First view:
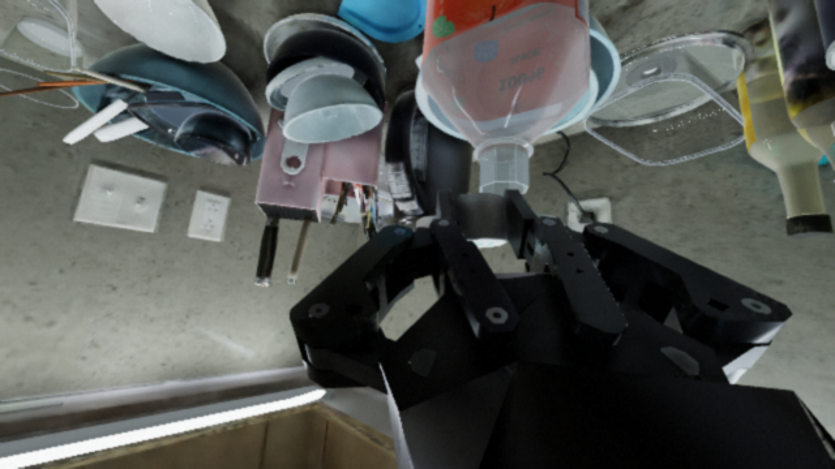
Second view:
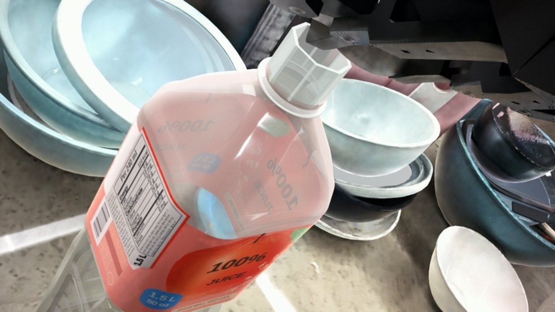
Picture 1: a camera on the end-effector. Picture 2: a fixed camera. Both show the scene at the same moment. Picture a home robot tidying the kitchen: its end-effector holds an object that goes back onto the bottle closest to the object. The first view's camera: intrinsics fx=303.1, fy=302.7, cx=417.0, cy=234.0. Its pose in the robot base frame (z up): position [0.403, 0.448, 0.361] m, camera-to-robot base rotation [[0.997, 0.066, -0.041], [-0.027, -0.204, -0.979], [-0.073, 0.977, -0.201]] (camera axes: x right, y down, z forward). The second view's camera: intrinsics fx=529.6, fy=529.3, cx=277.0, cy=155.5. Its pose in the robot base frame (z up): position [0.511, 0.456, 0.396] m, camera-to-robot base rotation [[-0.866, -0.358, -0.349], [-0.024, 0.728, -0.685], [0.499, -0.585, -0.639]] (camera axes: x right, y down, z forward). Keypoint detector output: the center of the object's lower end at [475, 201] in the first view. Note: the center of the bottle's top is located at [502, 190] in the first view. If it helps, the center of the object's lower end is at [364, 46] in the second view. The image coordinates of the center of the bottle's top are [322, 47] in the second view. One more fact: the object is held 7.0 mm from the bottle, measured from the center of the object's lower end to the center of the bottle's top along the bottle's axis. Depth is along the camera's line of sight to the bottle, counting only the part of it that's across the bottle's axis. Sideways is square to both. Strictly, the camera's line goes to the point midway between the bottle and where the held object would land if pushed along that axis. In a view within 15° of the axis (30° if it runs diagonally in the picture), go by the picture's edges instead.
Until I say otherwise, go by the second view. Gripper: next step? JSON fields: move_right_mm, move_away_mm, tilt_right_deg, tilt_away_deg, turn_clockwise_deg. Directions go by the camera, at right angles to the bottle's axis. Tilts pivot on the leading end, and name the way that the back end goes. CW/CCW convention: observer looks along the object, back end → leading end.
{"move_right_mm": -12.2, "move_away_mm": -8.1, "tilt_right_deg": 4, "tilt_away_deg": 1, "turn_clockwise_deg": 0}
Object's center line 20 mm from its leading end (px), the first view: [476, 237]
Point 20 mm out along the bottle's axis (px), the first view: [502, 225]
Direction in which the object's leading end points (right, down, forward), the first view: [0.00, -0.98, 0.20]
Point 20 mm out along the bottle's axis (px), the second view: [353, 6]
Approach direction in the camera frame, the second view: [-0.50, 0.58, 0.64]
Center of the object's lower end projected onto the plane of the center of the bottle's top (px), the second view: [353, 59]
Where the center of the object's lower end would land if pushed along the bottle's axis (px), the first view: [475, 189]
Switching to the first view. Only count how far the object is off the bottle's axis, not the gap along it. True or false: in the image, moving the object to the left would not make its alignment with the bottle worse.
False
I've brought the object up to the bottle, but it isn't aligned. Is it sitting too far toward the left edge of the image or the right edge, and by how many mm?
The left edge, 15 mm
